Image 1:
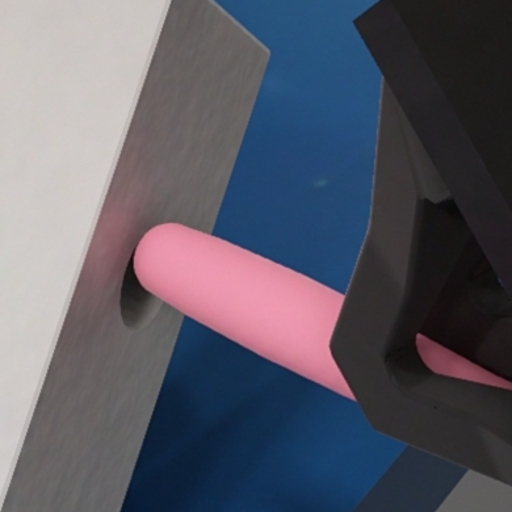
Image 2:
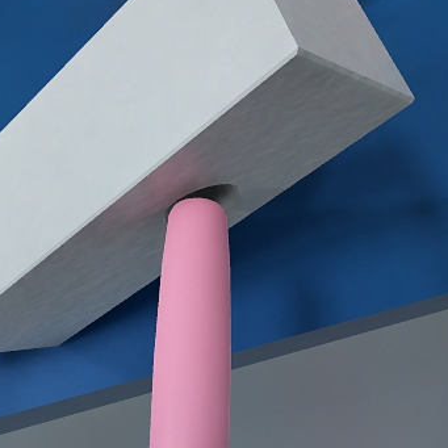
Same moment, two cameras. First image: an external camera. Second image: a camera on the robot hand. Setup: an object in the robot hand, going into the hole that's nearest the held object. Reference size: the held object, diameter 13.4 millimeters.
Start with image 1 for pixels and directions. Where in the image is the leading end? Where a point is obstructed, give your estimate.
(159, 255)
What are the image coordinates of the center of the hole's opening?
(147, 278)
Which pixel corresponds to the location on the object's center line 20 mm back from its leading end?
(240, 295)
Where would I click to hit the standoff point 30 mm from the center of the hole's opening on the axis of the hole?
(312, 328)
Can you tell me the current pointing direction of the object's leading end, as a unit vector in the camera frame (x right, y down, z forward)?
[-0.60, -0.30, 0.74]
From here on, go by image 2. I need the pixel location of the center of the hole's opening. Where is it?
(202, 205)
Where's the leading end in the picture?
(198, 211)
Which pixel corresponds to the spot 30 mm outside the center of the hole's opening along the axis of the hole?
(253, 339)
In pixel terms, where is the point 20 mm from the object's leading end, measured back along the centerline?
(194, 305)
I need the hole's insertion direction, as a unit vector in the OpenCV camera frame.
[-0.33, -0.82, 0.46]
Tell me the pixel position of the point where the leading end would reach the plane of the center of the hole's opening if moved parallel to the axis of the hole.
(191, 194)
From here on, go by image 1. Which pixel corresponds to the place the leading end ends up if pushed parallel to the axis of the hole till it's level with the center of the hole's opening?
(137, 248)
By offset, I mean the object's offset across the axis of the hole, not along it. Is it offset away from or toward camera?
Toward
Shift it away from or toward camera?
Away
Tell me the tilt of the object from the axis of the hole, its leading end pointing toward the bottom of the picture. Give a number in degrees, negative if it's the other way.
-7
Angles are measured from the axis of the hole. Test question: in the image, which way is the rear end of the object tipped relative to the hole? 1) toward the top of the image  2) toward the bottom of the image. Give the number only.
2
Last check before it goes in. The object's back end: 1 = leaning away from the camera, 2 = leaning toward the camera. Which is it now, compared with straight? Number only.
2
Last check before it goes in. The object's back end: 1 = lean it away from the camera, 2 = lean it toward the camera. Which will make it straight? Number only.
1
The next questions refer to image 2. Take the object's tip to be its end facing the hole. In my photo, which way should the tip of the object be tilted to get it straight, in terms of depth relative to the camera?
Toward the camera
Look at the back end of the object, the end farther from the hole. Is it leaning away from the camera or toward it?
Toward it
